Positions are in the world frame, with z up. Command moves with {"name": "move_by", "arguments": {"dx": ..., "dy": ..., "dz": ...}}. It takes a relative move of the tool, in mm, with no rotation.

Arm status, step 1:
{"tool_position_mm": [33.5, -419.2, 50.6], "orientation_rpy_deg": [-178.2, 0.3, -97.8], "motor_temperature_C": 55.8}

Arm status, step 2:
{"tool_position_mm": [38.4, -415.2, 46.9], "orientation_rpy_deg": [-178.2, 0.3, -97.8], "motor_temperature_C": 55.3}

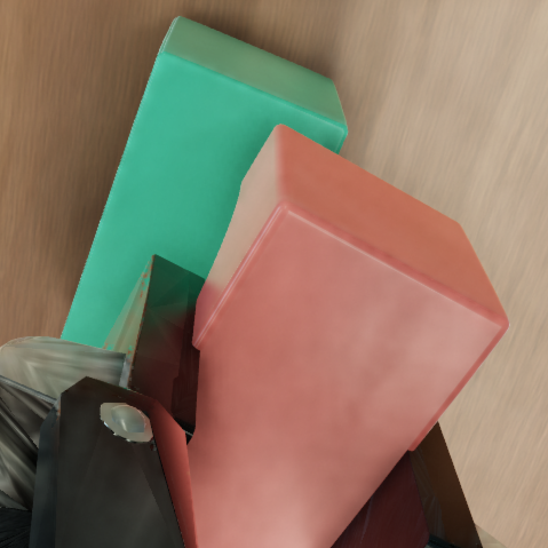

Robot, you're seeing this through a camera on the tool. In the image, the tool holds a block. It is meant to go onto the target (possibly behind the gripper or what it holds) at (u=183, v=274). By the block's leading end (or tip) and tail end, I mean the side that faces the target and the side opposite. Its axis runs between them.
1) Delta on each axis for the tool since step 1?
[4.9, 4.0, -3.7]
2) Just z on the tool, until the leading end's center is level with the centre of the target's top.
{"name": "move_by", "arguments": {"dx": 0.0, "dy": 0.0, "dz": -9.9}}
